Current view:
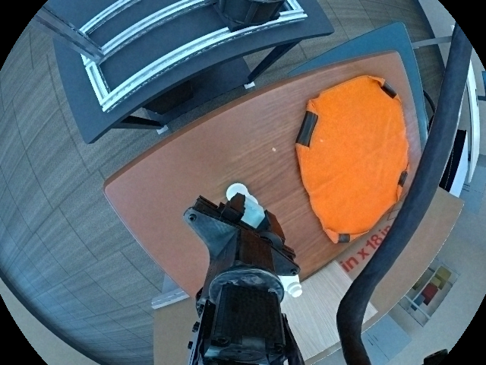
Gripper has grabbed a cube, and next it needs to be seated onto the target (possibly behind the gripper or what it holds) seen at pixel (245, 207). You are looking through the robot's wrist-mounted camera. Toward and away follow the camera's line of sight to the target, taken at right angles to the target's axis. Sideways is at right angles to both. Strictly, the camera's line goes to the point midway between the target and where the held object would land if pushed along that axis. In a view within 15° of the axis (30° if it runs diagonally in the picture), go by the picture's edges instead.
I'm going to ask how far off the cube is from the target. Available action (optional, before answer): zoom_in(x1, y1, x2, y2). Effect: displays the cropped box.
zoom_in(180, 160, 280, 260)
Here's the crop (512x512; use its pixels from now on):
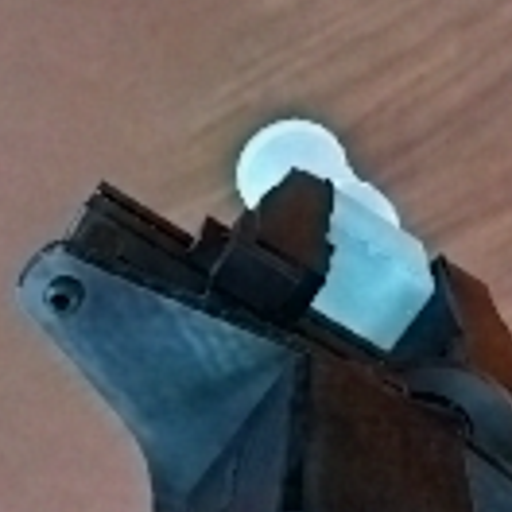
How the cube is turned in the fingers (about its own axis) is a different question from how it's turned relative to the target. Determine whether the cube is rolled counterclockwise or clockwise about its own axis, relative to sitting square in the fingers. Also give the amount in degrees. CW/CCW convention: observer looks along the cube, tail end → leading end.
1 degree clockwise
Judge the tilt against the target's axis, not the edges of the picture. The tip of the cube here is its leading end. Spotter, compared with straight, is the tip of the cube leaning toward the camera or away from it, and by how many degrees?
Away from the camera, 8°
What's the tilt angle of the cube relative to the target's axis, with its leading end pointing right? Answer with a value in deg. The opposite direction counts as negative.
9
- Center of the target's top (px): [334, 245]
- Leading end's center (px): [341, 258]
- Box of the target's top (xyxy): [266, 180, 401, 307]
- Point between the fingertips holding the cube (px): [347, 259]
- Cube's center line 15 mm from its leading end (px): [344, 286]
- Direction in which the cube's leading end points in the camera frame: [-0.01, -0.22, 0.98]
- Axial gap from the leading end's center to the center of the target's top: 6 mm
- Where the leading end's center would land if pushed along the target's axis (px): [334, 246]
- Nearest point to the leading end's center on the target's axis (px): [342, 257]
